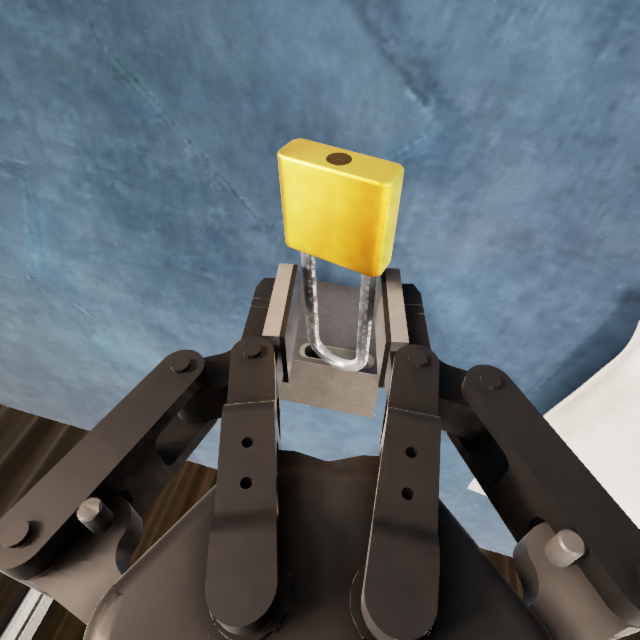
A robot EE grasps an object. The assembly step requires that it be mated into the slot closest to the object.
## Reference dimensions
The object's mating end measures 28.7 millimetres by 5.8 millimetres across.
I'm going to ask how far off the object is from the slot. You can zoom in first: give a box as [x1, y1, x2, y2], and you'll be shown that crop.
[210, 160, 530, 480]
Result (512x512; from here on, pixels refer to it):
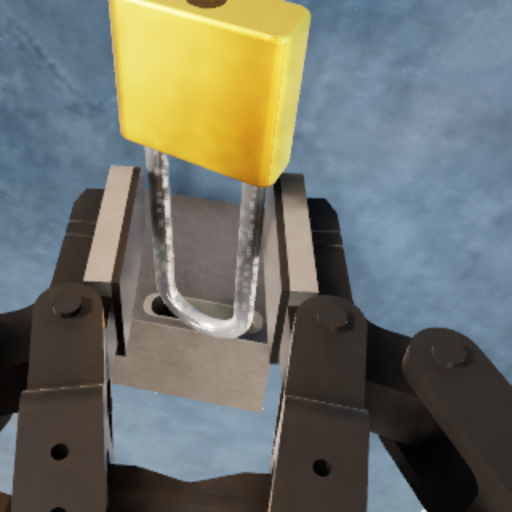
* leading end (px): [203, 328]
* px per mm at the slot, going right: 3.4
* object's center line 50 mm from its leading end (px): [207, 201]
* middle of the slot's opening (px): [202, 312]
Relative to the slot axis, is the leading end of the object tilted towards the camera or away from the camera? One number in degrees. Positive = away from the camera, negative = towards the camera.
1
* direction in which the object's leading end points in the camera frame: [0.01, 0.66, 0.75]
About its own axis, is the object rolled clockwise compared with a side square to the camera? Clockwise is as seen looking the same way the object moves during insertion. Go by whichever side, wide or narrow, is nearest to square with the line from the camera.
yes
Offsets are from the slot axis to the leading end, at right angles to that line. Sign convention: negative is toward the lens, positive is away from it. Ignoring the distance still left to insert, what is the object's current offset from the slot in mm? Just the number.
-7.7
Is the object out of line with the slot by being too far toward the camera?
Yes
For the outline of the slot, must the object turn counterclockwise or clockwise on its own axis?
counterclockwise
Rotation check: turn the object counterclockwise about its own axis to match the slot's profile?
yes
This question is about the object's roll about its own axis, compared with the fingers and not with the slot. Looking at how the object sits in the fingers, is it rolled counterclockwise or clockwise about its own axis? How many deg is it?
clockwise, 26 degrees
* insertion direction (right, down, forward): [-0.01, 0.67, 0.74]
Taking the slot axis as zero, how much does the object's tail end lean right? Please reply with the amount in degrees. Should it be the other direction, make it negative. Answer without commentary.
-1
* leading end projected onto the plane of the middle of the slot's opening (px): [202, 333]
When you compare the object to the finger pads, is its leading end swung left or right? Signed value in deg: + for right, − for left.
1
